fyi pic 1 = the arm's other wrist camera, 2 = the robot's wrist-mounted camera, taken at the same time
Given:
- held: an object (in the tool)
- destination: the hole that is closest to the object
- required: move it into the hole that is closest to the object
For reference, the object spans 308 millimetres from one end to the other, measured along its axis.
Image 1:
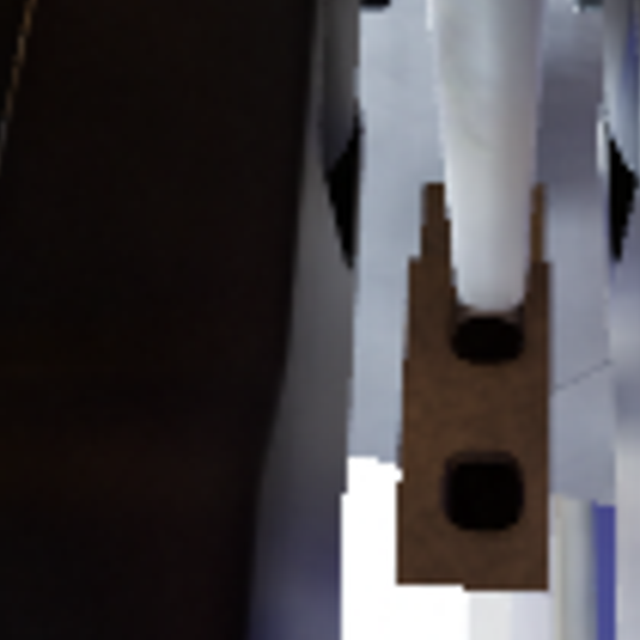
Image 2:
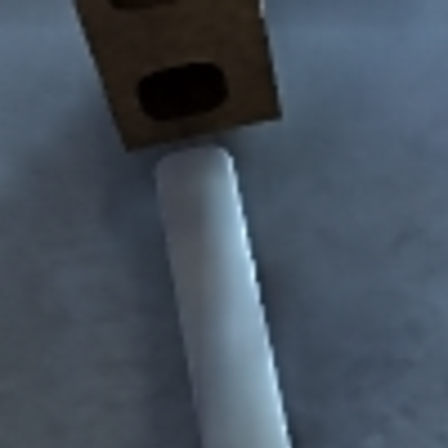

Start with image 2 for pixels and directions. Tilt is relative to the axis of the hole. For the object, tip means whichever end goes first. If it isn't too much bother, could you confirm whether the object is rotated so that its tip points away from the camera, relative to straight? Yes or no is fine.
No

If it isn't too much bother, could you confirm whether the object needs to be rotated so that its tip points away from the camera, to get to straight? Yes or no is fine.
Yes

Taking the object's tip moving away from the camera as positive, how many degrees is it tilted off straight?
-6°

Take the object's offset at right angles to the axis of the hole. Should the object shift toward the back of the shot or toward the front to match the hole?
Toward the front
